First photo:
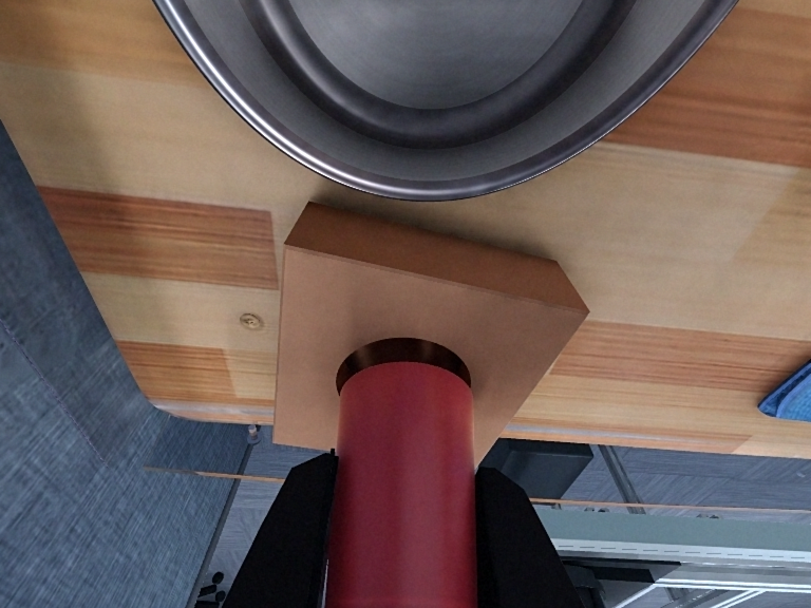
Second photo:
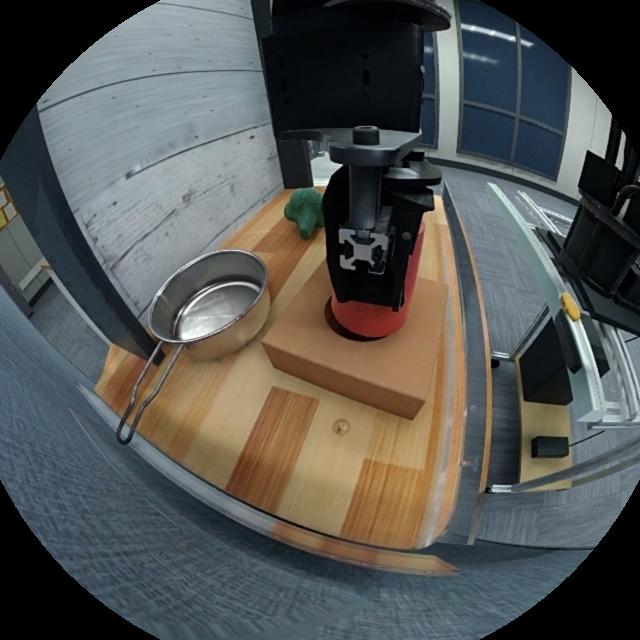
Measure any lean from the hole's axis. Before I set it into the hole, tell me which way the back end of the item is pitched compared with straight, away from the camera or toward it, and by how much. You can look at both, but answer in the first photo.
Away from the camera by 6°

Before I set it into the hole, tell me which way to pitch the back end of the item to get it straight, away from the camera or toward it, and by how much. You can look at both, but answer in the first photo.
Toward the camera by 6°

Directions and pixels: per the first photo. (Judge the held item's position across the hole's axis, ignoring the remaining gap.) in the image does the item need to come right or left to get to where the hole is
left

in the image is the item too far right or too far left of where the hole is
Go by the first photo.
too far right

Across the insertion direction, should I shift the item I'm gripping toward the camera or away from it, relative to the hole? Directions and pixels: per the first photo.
I should shift it toward the camera.
